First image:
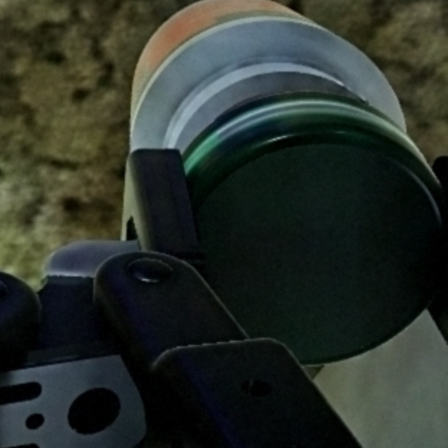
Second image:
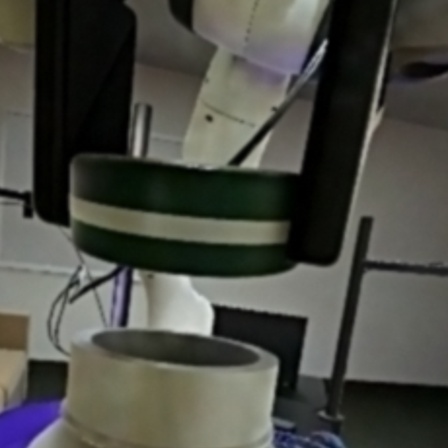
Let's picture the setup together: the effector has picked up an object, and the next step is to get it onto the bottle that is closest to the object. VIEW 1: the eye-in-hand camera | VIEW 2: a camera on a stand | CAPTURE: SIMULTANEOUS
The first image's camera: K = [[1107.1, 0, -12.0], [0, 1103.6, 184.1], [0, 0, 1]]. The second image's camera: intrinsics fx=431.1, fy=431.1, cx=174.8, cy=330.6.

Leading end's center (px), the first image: x=293, y=210
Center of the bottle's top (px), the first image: x=281, y=182
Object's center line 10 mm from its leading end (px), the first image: x=305, y=243
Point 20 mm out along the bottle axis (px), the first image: x=297, y=212
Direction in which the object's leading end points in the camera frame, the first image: [0.07, -0.45, 0.89]
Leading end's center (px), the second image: x=185, y=247
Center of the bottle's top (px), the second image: x=175, y=345
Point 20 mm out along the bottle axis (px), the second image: x=188, y=235
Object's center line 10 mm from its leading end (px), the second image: x=190, y=188
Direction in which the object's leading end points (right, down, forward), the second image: [-0.09, 0.92, 0.38]
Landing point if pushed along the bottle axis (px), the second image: x=173, y=345
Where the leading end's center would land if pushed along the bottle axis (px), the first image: x=279, y=184
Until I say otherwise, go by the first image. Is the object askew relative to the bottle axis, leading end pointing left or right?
Left
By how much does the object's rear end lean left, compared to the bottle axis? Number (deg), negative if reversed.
-3
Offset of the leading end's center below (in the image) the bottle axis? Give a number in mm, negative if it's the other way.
0.3
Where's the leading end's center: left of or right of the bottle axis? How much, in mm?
Left, 0.3 mm
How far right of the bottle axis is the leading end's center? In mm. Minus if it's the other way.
-0.3
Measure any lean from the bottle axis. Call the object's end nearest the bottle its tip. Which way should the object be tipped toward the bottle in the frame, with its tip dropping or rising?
dropping
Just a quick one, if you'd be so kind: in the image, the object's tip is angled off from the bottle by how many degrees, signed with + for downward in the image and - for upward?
-13°
